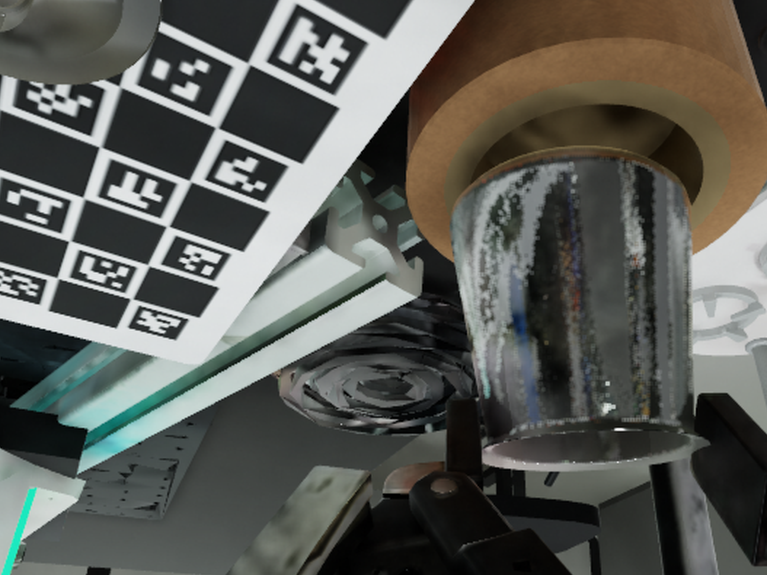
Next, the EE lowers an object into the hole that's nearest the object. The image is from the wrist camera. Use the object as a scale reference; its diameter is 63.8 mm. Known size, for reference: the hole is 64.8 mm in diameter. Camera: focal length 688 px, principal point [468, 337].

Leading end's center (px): [565, 205]
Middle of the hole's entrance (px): [584, 193]
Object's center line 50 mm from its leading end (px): [578, 381]
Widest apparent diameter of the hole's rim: 236 px
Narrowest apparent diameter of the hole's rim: 153 px
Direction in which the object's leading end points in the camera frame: [-0.02, -0.94, 0.34]
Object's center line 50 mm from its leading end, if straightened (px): [582, 369]
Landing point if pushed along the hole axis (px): [563, 185]
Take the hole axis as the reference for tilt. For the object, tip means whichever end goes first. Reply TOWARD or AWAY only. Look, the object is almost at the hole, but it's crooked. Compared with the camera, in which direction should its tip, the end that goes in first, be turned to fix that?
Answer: AWAY
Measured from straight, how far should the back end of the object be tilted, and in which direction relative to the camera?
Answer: 10°, toward the camera
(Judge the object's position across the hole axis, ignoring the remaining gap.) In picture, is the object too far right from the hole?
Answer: No
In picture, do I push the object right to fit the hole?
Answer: Yes
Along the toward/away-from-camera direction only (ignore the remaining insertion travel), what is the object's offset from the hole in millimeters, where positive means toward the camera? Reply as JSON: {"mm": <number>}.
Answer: {"mm": 4.6}
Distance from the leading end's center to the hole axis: 7.0 mm
